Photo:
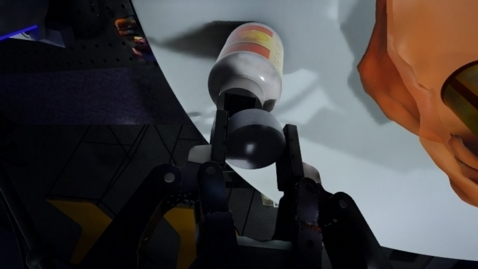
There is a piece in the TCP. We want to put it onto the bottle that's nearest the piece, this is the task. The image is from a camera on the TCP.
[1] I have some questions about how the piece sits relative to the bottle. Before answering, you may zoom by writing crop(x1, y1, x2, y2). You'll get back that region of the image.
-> crop(170, 60, 300, 190)
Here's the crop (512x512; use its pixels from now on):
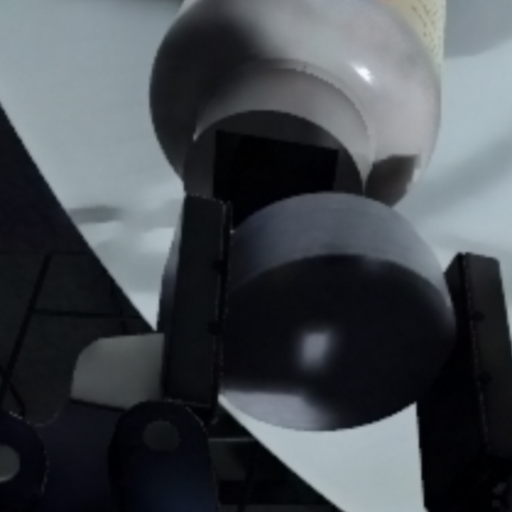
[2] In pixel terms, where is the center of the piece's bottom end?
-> (320, 280)
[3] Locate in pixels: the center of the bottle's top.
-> (272, 189)
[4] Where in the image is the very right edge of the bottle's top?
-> (362, 210)
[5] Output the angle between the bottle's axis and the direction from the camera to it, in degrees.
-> 37°
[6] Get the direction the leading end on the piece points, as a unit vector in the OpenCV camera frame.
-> [-0.05, -0.67, 0.74]
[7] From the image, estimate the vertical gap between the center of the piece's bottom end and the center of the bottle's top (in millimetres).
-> 14.2 mm
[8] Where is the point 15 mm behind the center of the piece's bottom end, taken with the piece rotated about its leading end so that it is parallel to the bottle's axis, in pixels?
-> (309, 344)
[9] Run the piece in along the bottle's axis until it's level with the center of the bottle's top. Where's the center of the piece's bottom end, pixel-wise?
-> (330, 228)
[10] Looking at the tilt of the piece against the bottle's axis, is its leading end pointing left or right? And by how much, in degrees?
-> Left, 12°
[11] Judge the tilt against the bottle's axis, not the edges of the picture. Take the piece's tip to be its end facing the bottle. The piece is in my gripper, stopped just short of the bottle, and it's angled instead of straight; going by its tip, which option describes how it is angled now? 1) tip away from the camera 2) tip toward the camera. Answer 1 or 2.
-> 1
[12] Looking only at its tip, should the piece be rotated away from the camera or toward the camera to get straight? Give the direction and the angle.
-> Toward the camera, 2°
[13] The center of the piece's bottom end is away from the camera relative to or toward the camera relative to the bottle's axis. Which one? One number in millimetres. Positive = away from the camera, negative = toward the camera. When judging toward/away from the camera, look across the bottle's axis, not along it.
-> 5.5
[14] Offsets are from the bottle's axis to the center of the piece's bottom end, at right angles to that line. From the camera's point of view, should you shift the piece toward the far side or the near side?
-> The near side
